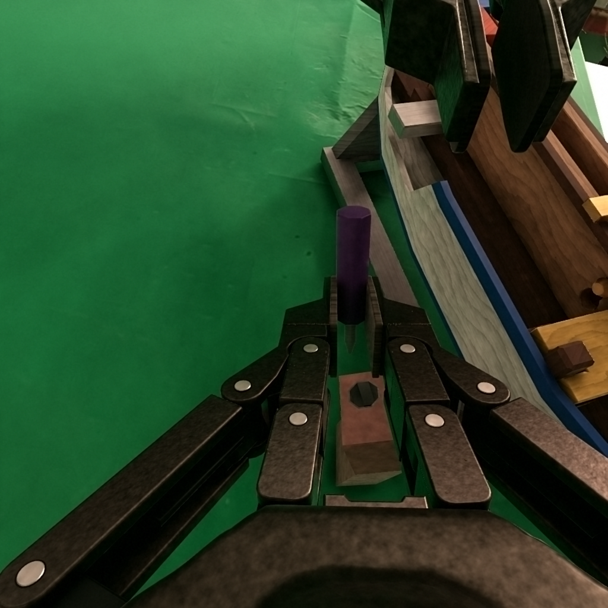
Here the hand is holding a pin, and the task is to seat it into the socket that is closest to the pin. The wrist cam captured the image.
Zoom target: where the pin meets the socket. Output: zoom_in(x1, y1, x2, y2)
zoom_in(260, 240, 480, 460)
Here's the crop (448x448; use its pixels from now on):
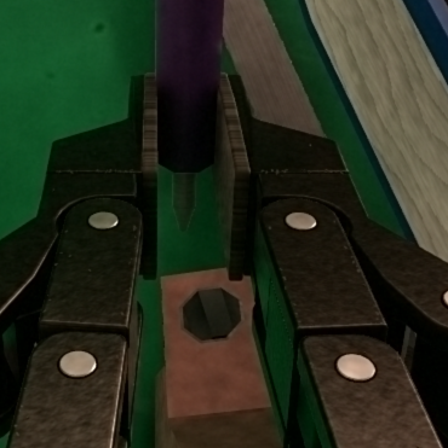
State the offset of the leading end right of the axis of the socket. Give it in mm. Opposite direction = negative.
-0.1
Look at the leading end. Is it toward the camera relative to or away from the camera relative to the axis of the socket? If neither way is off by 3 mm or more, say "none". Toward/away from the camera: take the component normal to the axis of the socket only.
none
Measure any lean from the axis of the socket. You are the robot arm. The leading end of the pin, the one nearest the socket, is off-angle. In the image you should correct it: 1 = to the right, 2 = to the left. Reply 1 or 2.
1
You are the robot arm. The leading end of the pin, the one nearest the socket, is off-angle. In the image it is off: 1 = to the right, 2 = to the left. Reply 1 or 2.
2
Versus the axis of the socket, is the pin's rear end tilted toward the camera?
No
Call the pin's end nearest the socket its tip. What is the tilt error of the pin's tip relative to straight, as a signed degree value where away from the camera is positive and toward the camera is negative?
-11.7°
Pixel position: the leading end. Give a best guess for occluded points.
(183, 229)
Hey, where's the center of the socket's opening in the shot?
(211, 313)
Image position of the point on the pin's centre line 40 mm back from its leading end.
(188, 47)
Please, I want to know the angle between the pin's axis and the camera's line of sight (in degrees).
50.5°
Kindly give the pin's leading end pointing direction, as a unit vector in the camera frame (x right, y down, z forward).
[0.03, 0.83, 0.55]
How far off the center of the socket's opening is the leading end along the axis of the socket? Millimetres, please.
31.5 mm
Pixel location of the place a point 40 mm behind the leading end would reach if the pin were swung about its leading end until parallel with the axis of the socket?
(137, 87)
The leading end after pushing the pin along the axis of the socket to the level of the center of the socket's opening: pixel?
(210, 312)
